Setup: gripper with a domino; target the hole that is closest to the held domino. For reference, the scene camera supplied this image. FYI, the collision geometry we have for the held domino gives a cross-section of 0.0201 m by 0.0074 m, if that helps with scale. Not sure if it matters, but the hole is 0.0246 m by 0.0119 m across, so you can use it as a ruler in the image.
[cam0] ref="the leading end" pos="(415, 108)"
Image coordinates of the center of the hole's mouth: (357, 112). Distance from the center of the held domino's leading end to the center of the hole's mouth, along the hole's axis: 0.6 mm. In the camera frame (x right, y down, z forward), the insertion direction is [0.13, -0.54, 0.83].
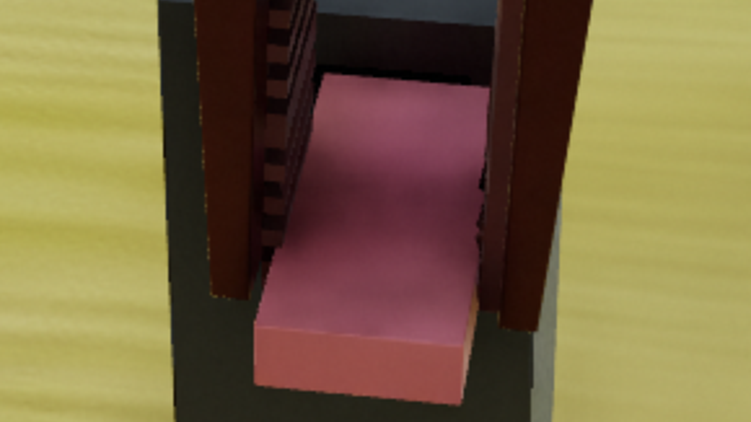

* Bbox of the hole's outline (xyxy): [244, 57, 471, 166]
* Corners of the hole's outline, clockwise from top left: (244, 57), (471, 76), (469, 166), (246, 147)
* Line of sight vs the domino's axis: 33.8°
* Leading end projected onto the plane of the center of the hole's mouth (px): (416, 105)
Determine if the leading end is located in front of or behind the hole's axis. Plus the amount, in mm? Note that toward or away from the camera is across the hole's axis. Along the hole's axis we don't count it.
2.7 mm in front
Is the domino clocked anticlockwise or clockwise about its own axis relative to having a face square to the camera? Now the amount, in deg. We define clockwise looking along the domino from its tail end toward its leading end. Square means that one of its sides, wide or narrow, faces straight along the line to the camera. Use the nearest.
9.3° anticlockwise
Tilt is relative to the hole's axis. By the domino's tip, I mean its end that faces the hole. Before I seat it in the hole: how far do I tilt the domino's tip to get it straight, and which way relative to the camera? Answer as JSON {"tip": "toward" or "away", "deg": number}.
{"tip": "toward", "deg": 2.0}
